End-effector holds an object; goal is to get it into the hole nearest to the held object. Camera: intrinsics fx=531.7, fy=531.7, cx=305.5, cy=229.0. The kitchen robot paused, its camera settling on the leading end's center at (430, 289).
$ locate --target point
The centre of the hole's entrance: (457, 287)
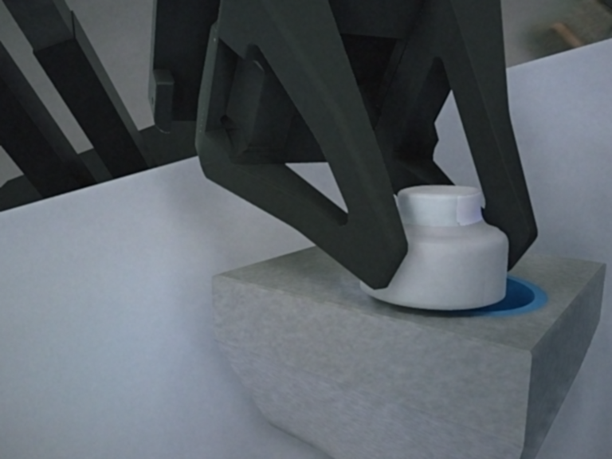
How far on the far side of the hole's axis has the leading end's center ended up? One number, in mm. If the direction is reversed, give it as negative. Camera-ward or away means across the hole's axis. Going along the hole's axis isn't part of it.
-7

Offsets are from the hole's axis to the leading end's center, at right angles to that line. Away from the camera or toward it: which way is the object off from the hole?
toward

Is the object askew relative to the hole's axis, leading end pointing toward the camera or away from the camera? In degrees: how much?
toward, 1 degree

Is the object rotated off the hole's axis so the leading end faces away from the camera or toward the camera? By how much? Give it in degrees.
toward, 1 degree

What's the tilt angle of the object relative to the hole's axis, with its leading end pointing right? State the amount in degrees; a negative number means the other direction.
1
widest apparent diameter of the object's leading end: 144 px
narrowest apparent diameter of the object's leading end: 38 px
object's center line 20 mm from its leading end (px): (433, 206)
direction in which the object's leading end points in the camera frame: [0.00, 0.99, 0.16]
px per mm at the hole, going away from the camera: 1.1
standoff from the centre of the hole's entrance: 1 mm
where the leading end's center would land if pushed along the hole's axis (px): (430, 293)
